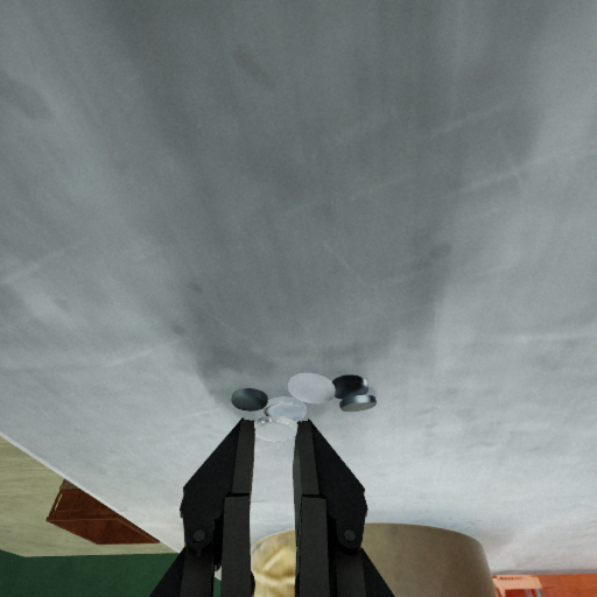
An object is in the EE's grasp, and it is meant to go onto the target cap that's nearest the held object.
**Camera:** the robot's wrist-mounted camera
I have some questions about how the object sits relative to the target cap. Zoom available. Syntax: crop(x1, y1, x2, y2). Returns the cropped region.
crop(180, 360, 300, 480)
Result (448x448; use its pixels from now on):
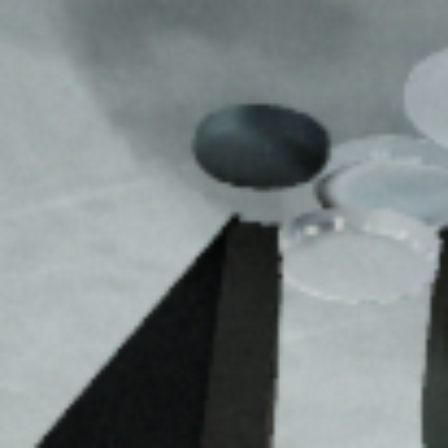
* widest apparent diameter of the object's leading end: 168 px
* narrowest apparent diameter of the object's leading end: 77 px
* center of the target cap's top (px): (393, 197)
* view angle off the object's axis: 64°
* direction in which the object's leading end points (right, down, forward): [0.03, -0.71, 0.70]
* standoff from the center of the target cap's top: 7.3 mm
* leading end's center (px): (359, 246)
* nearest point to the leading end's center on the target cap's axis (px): (390, 255)

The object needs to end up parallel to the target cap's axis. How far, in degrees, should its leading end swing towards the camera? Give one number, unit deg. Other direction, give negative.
0

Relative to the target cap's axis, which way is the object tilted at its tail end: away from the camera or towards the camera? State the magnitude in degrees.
0°
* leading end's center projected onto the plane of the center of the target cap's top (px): (362, 188)

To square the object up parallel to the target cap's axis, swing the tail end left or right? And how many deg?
right, 1°

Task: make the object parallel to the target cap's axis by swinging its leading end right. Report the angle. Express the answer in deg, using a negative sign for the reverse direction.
-1

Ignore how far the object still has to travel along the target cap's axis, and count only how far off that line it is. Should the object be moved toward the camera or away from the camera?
away from the camera

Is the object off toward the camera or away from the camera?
toward the camera
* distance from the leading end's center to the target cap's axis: 4.2 mm
